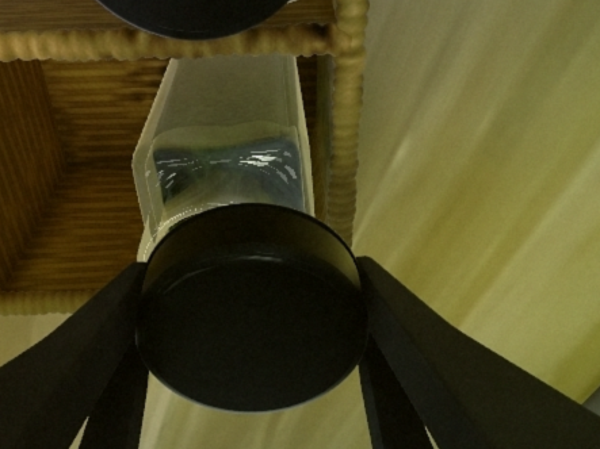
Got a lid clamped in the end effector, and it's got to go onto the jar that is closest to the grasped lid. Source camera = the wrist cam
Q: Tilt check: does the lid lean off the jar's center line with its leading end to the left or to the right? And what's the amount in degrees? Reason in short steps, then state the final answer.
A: Leading end at (252, 291)
10 mm back along its center line: (252, 329)
If it were straight, that would be at (251, 329)
The difference has a component of 1.2 px to the right
At about 5.4 px/mm, that's 1.2 / 5.4 = 0.2 mm
Its tail end leans asin(0.2 / 10) = 1° that way, so its leading end points to the left
So: 1° left
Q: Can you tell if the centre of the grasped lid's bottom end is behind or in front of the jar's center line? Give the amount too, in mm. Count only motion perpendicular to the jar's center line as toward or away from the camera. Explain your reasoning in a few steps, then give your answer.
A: Leading end at (252, 291), jar at (223, 273)
Gap along the axis ≈ 7.7 mm
Pushed straight on, it lands at (253, 265)
Its miss has a component of 8.9 px toward the viewer
Scale that way ≈ 3.53 px/mm
Offset = 8.9 / 3.53 = 2.5 mm
So: 2.5 mm in front
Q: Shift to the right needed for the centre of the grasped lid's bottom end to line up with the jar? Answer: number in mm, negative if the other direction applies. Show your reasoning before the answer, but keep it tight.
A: Leading end at (252, 291), jar at (223, 273)
Gap along the axis ≈ 7.7 mm
Pushed straight on, it lands at (253, 265)
Its miss has a component of 28.8 px to the right
Scale that way ≈ 4.69 px/mm
Offset = 28.8 / 4.69 = 6.1 mm
So: -6.1
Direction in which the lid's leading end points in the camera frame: [-0.02, -0.52, 0.85]
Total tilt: 2°
